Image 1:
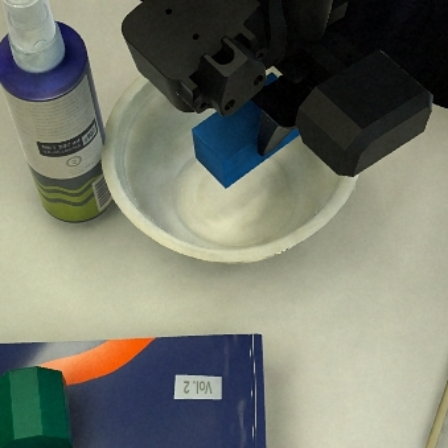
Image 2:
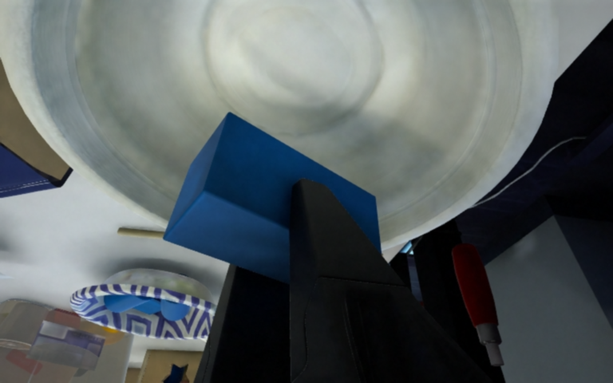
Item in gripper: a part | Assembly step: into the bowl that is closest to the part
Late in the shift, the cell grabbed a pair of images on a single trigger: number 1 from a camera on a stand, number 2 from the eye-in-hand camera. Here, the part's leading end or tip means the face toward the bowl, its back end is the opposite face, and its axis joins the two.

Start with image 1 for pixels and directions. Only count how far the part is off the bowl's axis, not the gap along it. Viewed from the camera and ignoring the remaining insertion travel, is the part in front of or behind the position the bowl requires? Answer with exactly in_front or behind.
in_front

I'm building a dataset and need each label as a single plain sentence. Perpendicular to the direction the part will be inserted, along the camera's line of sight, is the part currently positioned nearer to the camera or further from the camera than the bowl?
It is positioned nearer to the camera.

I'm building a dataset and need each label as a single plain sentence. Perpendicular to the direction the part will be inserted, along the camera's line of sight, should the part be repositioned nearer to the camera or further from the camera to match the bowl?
It should be repositioned further from the camera.

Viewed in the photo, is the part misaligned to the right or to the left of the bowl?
Right

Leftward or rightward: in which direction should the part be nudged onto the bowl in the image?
Leftward
